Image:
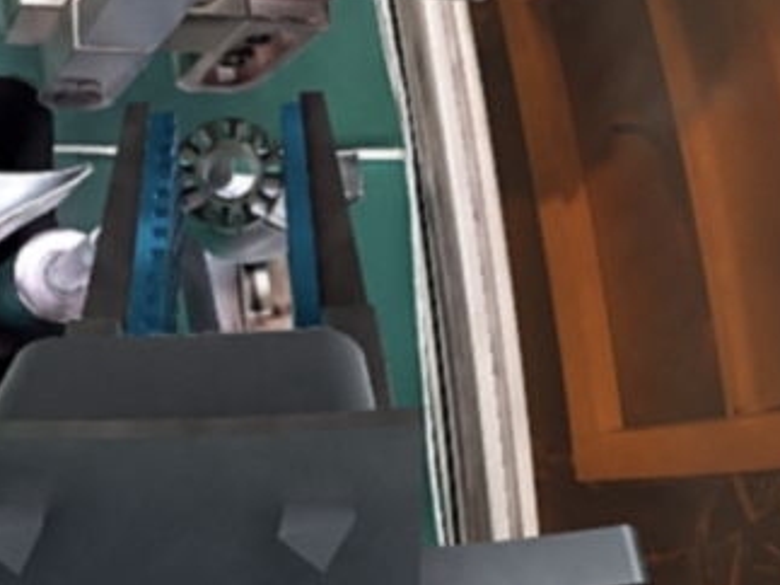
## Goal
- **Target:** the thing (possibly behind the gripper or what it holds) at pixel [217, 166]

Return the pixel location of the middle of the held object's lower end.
(231, 181)
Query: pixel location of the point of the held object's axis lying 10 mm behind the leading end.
(229, 172)
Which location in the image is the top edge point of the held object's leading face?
(230, 130)
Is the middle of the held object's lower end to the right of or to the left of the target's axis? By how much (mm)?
0 mm
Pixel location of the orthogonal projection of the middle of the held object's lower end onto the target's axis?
(228, 159)
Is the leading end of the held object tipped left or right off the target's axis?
right
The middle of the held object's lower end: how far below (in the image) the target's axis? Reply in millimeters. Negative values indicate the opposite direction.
4
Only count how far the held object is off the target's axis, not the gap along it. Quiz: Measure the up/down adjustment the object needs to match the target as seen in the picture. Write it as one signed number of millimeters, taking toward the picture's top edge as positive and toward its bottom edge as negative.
+4 mm
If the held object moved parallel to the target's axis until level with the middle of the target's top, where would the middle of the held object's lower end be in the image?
(220, 188)
